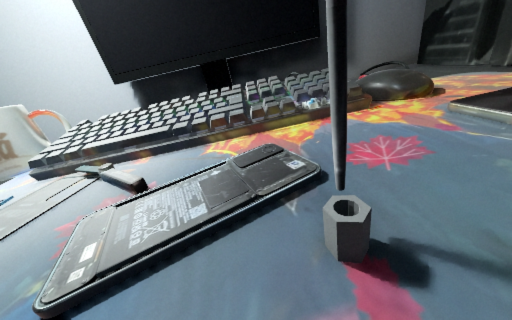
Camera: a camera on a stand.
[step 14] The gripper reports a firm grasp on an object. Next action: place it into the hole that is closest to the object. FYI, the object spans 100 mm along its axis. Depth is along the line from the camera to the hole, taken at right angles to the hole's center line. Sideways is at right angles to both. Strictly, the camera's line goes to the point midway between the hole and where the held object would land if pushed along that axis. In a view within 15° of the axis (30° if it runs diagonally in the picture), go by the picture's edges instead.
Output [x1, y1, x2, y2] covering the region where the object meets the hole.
[290, 110, 420, 240]
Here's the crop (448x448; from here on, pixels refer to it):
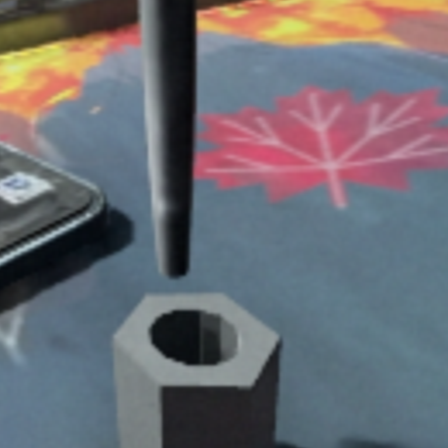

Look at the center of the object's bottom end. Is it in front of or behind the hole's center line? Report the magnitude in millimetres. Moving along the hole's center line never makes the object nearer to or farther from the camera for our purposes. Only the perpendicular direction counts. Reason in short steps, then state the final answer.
Bottom at [173, 269], hole at [193, 336]
Gap along the axis ≈ 0.5 mm
Pushed straight in, it lands at [173, 272]
Its miss has a component of 62.3 px away from the viewer
Scale that way ≈ 5.44 px/mm
Offset = 62.3 / 5.44 = 11.5 mm
Final answer: Behind, 11.5 mm

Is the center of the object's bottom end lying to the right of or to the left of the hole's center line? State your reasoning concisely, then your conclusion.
Bottom at [173, 269], hole at [193, 336]
Gap along the axis ≈ 0.5 mm
Pushed straight in, it lands at [173, 272]
Its miss has a component of 19.7 px to the left
Scale that way ≈ 9.35 px/mm
Offset = 19.7 / 9.35 = 2.1 mm
Final answer: Left

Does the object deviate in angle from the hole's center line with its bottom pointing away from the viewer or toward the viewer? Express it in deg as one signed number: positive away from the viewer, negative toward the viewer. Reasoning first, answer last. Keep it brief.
If it were straight, the object would be seen about 54° from end-on
It's seen about 53° from end-on
Its tail end leans 54 - 53 = 1° toward the viewer, so its bottom points away from the viewer
Final answer: 1

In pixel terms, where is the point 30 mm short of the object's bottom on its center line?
[168, 37]

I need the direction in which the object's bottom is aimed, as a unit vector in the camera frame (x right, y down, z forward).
[0.21, 0.87, 0.44]
